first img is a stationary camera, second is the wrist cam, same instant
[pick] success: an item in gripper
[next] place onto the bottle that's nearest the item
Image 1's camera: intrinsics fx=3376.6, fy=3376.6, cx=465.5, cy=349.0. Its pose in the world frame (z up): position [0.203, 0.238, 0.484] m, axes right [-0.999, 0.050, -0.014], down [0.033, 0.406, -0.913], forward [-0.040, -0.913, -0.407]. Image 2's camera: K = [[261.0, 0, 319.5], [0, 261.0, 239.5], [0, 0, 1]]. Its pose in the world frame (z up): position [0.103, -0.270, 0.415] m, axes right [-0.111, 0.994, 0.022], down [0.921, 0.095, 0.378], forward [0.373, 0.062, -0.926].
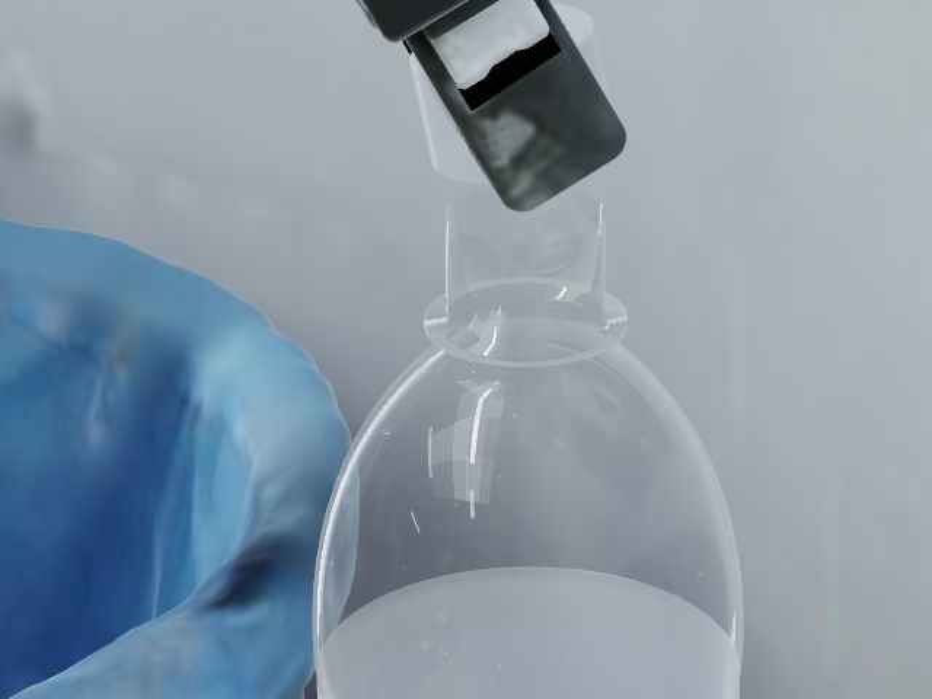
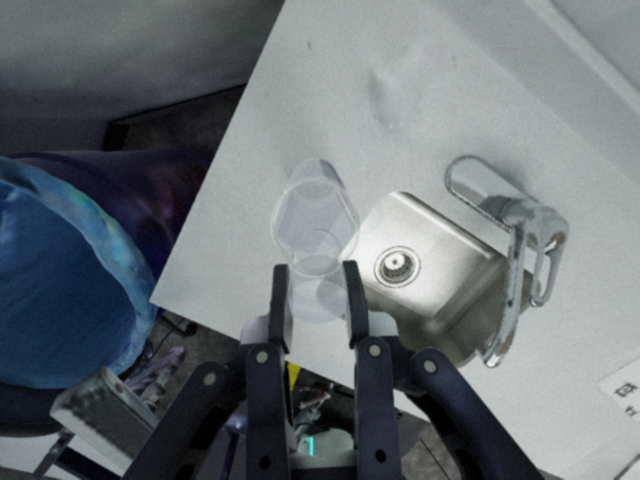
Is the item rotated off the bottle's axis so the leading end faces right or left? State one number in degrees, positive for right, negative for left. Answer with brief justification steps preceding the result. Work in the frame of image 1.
Leading end at (523, 142)
10 mm back along its center line: (511, 84)
If it were straight, that would be at (522, 82)
The difference has a component of 11.7 px left
At about 6.39 px/mm, that's 11.7 / 6.39 = 1.8 mm
Its rear end leans asin(1.8 / 10) = 10° that way, so its leading end points right
Answer: 10
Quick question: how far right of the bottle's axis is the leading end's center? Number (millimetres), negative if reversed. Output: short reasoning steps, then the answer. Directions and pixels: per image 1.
Leading end at (523, 142), bottle at (525, 313)
Gap along the axis ≈ 29.8 mm
Pushed straight on, it lands at (524, 315)
Its miss has a component of 1.0 px left
Scale that way ≈ 6.2 px/mm
Offset = 1.0 / 6.2 = 0.2 mm
Answer: -0.2
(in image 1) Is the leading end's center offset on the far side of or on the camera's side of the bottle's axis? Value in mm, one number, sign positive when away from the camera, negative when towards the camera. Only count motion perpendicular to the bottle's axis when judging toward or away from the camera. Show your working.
Image 1: leading end at (523, 142), bottle at (525, 313)
Image 2: leading end at (317, 277), bottle at (315, 253)
Let g be the gap along the axis, d the offset away from image 1's camera, and s the offset to the right in image 1
s ≈ -0.2 mm
In image 1 it looks 27.1 mm out along the axis: 0.92 g + 0.4 d = 27.1
In image 2 it looks 0.5 mm across the axis (right is positive): -0.98 d + 0.18 s = 0.5
Solving: g = 29.7 mm, d = -0.5 mm
Answer: -0.5
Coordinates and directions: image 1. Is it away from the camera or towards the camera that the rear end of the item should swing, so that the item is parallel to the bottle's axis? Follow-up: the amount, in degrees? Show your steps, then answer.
If it were straight, the item would be seen about 69° from end-on
It's seen about 67° from end-on
Its rear end leans 69 - 67 = 2° towards the camera, so its leading end points away from the camera
Answer: Away, 2 deg
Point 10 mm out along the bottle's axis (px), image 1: (525, 256)
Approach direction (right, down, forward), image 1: [0.01, 0.91, 0.41]
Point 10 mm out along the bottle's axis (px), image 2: (315, 260)
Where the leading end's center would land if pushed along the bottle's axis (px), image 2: (316, 253)
